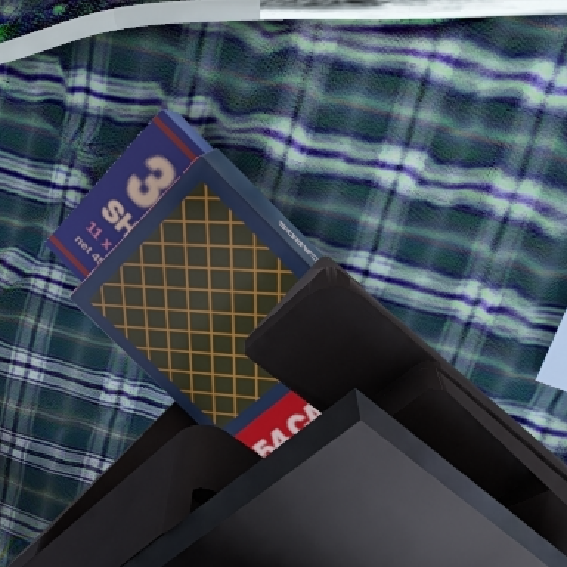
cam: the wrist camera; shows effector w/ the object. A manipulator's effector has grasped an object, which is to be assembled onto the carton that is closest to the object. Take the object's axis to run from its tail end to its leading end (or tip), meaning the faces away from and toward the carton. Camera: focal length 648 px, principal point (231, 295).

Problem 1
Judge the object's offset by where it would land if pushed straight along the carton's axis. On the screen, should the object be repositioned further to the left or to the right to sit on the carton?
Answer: It should be repositioned further to the left.
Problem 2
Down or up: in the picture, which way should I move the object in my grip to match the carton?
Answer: up
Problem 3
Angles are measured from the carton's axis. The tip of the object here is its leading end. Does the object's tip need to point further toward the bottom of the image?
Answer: Yes
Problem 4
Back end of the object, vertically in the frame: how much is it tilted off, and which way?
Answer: 7°, down
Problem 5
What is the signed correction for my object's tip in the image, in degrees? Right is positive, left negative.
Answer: -3°
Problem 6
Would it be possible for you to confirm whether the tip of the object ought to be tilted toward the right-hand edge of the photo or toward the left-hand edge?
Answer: It ought to be tilted toward the left-hand edge.
